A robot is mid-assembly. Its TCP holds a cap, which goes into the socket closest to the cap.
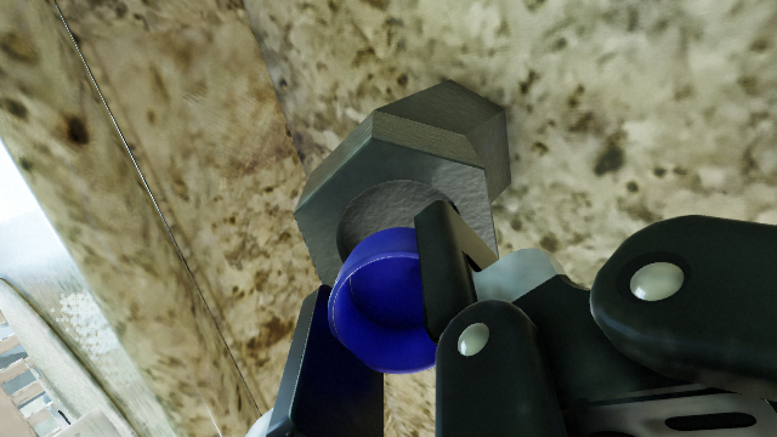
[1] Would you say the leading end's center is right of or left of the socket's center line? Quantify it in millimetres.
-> Left, 0.2 mm
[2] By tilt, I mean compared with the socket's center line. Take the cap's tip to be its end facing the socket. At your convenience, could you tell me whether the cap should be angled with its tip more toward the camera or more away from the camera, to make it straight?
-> Toward
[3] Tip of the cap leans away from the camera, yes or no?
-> Yes
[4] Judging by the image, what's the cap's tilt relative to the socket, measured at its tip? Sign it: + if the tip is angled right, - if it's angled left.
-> 3°
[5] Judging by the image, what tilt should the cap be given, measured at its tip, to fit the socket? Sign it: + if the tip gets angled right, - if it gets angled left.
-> -3°
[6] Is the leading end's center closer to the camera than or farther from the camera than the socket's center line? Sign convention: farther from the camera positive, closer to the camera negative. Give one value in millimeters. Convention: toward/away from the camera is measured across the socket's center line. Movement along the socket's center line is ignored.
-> 0.1
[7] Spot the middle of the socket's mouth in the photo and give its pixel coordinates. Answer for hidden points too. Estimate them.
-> [400, 240]
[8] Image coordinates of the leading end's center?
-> [402, 278]
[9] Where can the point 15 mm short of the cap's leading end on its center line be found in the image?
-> [401, 318]
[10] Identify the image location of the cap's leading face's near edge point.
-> [398, 224]
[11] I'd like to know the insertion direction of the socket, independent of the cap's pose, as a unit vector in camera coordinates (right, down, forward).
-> [-0.01, -0.46, 0.89]
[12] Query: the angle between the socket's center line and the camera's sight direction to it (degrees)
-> 31 degrees
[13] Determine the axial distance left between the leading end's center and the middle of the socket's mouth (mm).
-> 17.6 mm
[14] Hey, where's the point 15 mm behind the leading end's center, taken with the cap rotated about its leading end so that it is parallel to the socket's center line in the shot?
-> [405, 322]
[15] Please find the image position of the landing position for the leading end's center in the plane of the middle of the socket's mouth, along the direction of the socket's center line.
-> [399, 240]
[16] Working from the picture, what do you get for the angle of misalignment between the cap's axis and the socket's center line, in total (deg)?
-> 5 degrees
